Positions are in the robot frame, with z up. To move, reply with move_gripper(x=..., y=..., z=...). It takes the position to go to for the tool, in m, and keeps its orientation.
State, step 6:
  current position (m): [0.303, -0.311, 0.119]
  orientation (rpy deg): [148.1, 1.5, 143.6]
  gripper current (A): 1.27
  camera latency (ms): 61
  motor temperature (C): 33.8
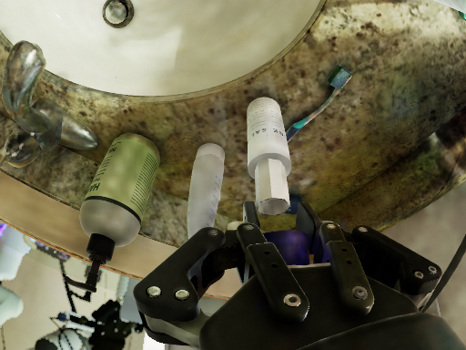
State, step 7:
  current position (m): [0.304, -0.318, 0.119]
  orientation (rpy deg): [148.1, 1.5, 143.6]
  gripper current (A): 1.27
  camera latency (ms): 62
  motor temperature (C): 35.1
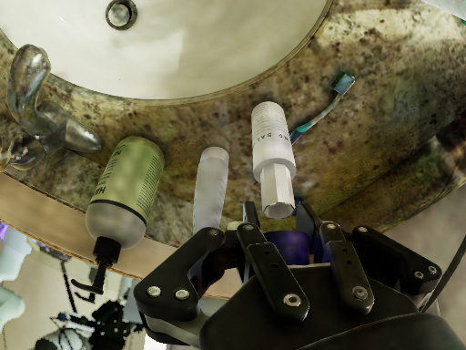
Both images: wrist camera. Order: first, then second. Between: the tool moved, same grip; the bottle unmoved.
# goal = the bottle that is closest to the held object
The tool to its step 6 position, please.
move_gripper(x=0.303, y=-0.311, z=0.119)
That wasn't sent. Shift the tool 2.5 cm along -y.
move_gripper(x=0.304, y=-0.343, z=0.119)
